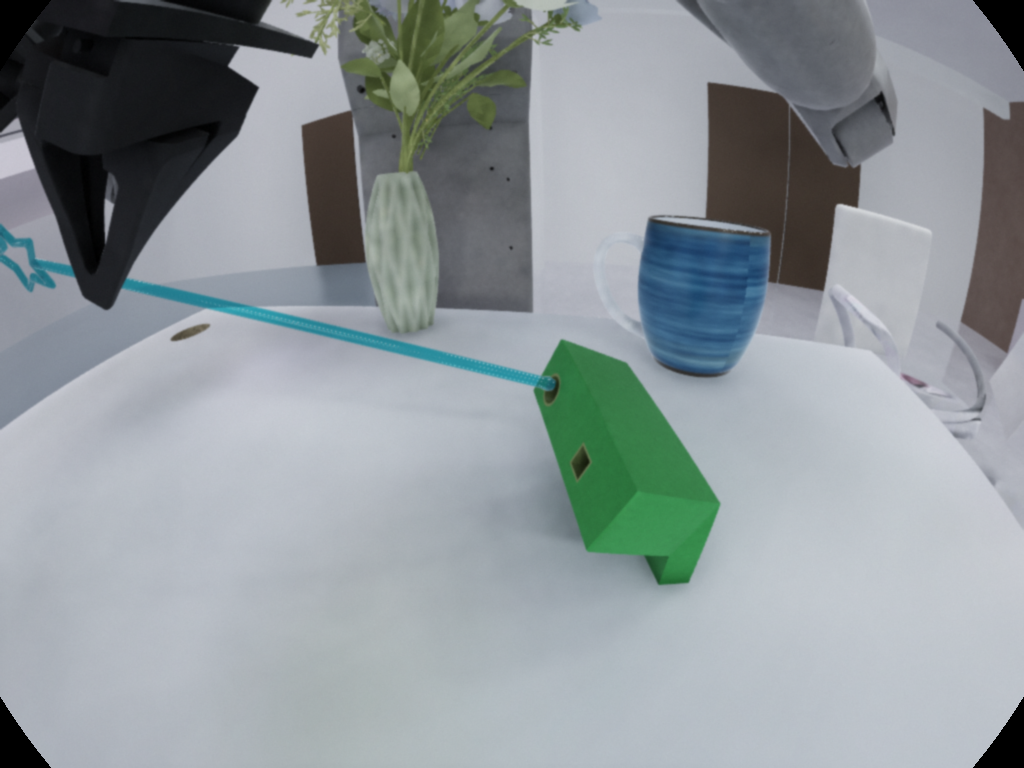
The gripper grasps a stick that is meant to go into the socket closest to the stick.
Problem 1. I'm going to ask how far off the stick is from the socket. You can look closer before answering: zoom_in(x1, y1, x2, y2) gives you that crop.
zoom_in(490, 330, 600, 440)
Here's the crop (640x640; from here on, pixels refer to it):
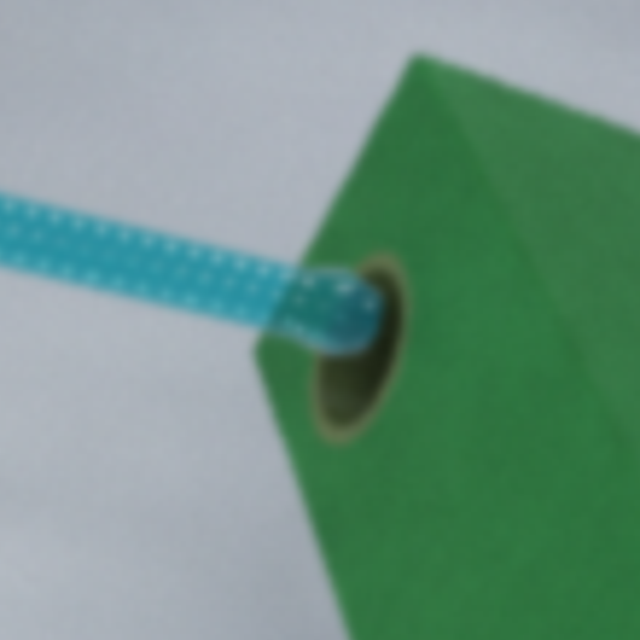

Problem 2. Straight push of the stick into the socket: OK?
No. Swing the stick's back end 3 deg toward the top of the picture, pivoting on its leading end. Move the stick 2 mm toward the bottom of the picture and 3 mm further from the camera. Then guide it straight in.
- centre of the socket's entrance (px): (359, 348)
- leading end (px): (375, 321)
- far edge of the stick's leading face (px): (361, 317)
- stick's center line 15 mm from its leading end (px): (138, 263)
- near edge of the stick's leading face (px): (389, 325)
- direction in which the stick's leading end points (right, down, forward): [0.92, 0.22, 0.31]
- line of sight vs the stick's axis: 66 deg
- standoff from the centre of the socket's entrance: 1 mm
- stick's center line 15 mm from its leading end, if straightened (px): (144, 251)
